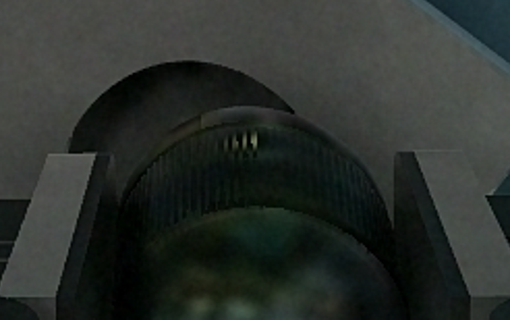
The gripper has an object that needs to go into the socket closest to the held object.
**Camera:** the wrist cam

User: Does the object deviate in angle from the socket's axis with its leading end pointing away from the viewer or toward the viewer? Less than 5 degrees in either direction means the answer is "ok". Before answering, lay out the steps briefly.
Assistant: Leading end at (253, 231)
10 mm back along its center line: (254, 281)
If it were straight, that would be at (254, 262)
The difference has a component of 19.6 px away from the viewer
At about 9.54 px/mm, that's 19.6 / 9.54 = 2.1 mm
Its rear end leans asin(2.1 / 10) = 12° that way, so its leading end points toward the viewer
Answer: Toward
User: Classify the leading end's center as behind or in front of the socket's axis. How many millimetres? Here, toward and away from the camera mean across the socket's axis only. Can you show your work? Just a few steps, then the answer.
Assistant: Leading end at (253, 231), socket at (193, 202)
Gap along the axis ≈ 10.0 mm
Pushed straight in, it lands at (252, 203)
Its miss has a component of 2.5 px toward the viewer
Scale that way ≈ 8.46 px/mm
Offset = 2.5 / 8.46 = 0.3 mm
Answer: In front, 0.3 mm
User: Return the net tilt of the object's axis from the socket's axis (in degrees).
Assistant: 12 degrees
